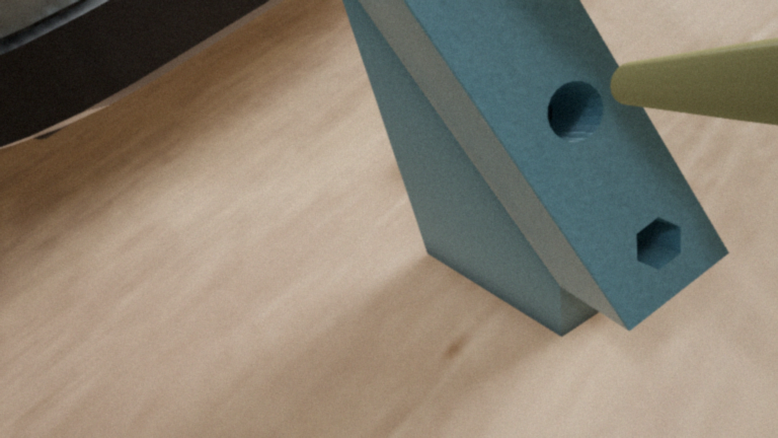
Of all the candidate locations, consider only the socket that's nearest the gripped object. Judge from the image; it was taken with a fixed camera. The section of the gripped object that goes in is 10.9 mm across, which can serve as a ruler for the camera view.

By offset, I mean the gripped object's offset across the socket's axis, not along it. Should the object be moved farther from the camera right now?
No

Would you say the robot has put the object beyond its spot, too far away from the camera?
Yes

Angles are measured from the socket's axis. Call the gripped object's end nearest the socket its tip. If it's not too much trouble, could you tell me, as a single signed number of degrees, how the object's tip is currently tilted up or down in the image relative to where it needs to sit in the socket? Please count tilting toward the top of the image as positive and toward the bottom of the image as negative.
+4.0°

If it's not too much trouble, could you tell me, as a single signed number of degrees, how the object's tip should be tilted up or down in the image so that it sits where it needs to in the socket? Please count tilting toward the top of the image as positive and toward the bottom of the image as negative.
-4.0°

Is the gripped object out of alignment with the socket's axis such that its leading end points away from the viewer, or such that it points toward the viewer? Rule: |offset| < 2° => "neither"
neither
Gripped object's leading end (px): (629, 83)
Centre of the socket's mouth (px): (575, 111)
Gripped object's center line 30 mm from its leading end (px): (750, 81)
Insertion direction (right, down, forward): [-0.14, -0.18, 0.97]
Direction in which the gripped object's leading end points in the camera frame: [-0.16, -0.25, 0.96]

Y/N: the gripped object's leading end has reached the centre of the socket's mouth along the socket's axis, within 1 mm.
No
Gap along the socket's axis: 6.1 mm
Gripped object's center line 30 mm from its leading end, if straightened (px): (750, 67)
